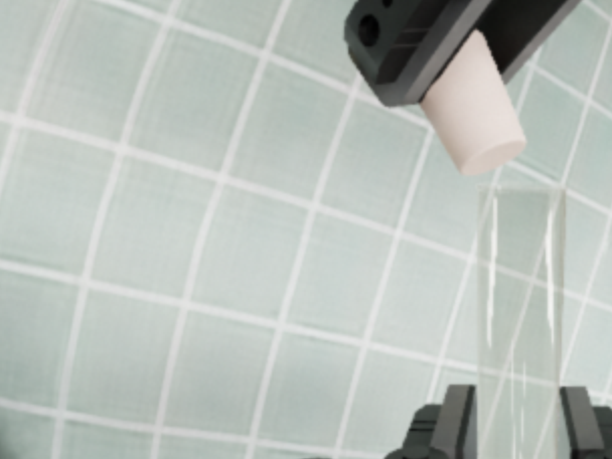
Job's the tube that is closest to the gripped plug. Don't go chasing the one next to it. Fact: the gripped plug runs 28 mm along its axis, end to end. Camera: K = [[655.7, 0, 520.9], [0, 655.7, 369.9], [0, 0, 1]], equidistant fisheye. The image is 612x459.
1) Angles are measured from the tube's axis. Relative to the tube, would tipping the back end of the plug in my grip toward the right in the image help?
Yes

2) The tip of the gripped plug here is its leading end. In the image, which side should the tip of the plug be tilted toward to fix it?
Left

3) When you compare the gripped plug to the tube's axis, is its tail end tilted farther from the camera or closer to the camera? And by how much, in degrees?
18.6° farther

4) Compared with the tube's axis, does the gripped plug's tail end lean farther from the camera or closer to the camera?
Farther

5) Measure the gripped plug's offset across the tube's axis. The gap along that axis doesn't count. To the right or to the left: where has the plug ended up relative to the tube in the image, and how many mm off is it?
To the left, 5.9 mm

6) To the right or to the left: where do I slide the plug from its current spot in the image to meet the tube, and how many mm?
To the right, 5.9 mm
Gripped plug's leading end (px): (493, 158)
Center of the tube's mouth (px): (521, 184)
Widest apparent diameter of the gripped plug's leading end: 75 px
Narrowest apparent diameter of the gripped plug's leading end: 21 px
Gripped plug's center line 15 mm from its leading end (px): (464, 99)
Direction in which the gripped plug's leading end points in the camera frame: [0.42, 0.91, 0.02]
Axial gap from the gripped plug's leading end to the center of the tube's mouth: 5.5 mm
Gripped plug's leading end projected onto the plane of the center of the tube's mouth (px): (493, 184)
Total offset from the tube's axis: 6.6 mm
